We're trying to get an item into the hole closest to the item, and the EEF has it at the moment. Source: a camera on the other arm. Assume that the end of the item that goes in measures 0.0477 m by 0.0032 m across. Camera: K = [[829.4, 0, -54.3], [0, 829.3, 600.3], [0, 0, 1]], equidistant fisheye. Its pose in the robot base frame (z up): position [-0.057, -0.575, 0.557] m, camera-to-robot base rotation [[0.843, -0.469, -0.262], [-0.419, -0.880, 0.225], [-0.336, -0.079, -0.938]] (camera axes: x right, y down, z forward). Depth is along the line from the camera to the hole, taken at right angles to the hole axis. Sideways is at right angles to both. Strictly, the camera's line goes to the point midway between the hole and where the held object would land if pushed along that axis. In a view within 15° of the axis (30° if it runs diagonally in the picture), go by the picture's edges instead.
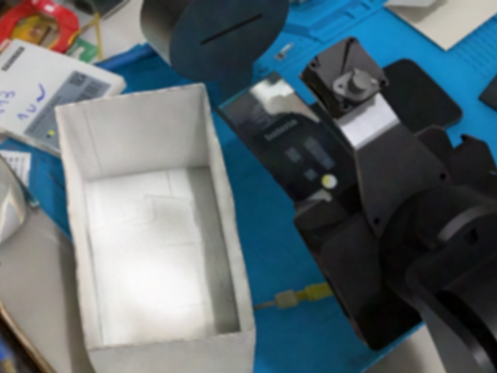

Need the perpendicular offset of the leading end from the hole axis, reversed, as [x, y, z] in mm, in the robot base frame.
[23.5, 0.0, 0.8]

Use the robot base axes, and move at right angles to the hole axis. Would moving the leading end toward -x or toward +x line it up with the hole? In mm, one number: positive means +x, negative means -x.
23.5

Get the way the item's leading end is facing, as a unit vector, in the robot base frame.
[-0.01, 1.00, 0.01]

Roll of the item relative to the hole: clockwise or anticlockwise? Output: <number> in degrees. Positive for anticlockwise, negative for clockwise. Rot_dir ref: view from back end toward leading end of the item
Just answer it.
8

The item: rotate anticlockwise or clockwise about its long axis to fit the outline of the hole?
Clockwise
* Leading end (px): (244, 89)
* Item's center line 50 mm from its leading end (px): (294, 144)
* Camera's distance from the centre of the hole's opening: 57.1 cm
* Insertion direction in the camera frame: [-0.42, -0.88, 0.22]

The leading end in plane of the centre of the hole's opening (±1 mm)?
No
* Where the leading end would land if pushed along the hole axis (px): (201, 44)
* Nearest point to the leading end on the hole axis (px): (275, 73)
